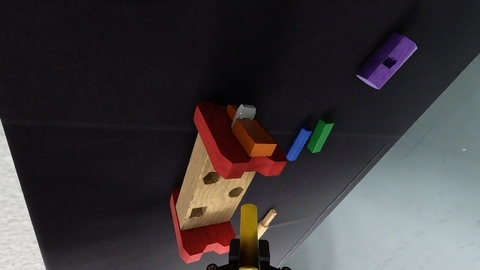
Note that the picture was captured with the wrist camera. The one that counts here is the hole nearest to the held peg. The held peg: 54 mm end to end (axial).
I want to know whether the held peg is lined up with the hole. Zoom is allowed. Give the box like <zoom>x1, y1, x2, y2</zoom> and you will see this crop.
<zoom>180, 160, 290, 270</zoom>
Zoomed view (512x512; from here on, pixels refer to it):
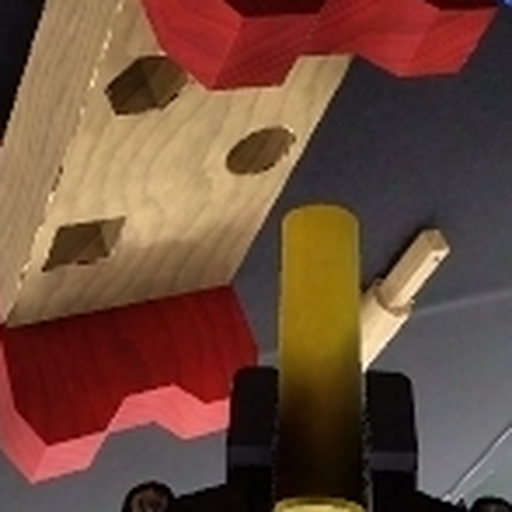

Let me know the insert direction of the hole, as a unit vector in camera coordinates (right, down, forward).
[-0.39, -0.61, 0.69]

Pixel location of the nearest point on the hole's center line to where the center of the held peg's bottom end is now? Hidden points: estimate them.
[296, 229]

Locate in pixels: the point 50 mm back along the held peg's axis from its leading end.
[319, 491]

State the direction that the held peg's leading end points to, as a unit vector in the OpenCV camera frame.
[0.04, -0.67, 0.74]

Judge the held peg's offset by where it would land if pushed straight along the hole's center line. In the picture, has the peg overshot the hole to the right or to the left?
It has overshot to the right.

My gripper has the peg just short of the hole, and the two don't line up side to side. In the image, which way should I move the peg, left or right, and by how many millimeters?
Left, 5.4 mm

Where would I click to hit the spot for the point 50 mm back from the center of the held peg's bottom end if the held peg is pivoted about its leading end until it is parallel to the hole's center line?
[442, 464]

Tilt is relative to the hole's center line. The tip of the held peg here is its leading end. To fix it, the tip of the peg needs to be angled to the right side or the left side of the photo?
It needs to be angled to the left side.

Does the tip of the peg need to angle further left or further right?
Further left

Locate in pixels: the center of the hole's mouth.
[259, 152]

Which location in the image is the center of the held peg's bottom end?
[320, 220]

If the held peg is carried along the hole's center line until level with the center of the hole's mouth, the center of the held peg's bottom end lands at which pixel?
[282, 143]

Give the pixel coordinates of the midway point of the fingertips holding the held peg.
[320, 415]
